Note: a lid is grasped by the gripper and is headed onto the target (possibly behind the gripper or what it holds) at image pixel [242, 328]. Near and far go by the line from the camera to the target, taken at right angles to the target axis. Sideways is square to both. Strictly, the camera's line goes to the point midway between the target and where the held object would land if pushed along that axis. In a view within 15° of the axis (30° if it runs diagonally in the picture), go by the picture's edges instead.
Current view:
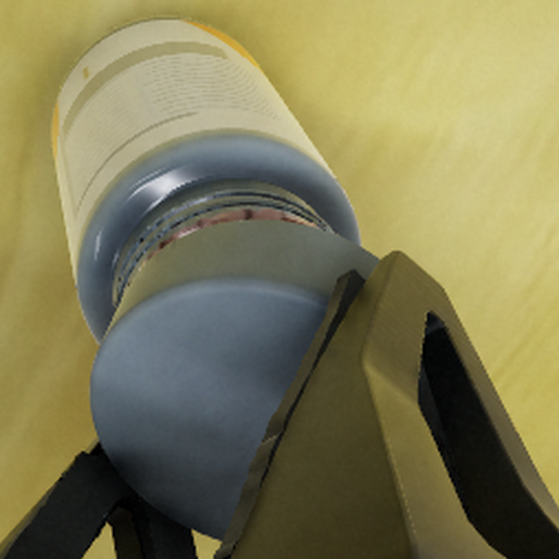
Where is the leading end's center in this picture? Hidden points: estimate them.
[275, 364]

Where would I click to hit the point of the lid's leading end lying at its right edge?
[439, 336]

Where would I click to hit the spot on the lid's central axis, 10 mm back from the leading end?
[262, 405]

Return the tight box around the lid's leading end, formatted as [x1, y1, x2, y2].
[116, 218, 444, 486]

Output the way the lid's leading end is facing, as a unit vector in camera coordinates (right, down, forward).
[0.23, -0.63, 0.74]

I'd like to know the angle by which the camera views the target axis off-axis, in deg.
32 deg

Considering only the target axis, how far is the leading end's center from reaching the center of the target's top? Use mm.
11 mm

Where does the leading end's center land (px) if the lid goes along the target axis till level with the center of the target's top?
[259, 328]

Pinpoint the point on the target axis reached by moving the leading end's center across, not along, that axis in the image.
[257, 365]

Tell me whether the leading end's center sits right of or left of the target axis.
Right

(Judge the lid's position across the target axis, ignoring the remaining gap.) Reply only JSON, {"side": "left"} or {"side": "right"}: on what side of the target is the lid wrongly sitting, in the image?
{"side": "right"}

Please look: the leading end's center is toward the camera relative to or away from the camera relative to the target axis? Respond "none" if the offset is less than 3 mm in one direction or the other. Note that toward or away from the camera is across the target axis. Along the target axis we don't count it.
none
